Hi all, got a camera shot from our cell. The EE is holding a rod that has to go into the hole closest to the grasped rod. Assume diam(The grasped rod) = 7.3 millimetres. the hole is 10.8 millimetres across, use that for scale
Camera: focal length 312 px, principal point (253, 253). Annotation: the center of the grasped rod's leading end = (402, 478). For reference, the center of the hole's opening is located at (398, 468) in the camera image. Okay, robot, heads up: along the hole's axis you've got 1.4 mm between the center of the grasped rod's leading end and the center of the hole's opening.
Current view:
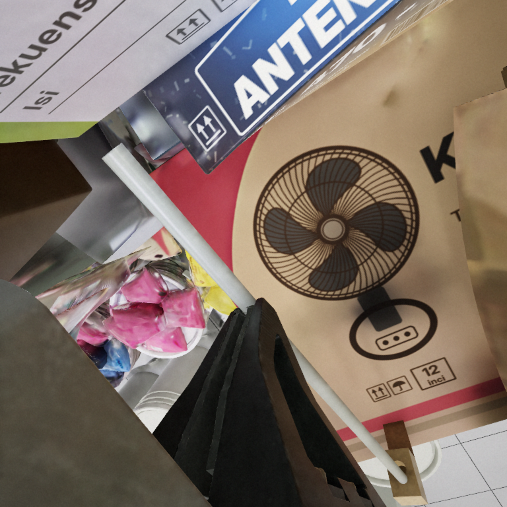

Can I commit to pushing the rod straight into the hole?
Not yet. Swing the rod's rear end 2° right and 3° down in the image, pivoting on its leading end. Move the rod 7 mm up in the image. Then guide it straight in.
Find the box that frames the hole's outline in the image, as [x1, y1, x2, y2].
[391, 460, 406, 476]
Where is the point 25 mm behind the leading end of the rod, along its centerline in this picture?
(392, 467)
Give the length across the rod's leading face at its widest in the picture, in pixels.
12
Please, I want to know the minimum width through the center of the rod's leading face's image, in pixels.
9
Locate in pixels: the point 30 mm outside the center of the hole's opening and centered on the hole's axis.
(389, 457)
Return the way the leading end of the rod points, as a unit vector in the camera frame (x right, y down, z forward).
[0.52, 0.68, 0.51]
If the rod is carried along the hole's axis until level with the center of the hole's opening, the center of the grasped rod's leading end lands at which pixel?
(402, 478)
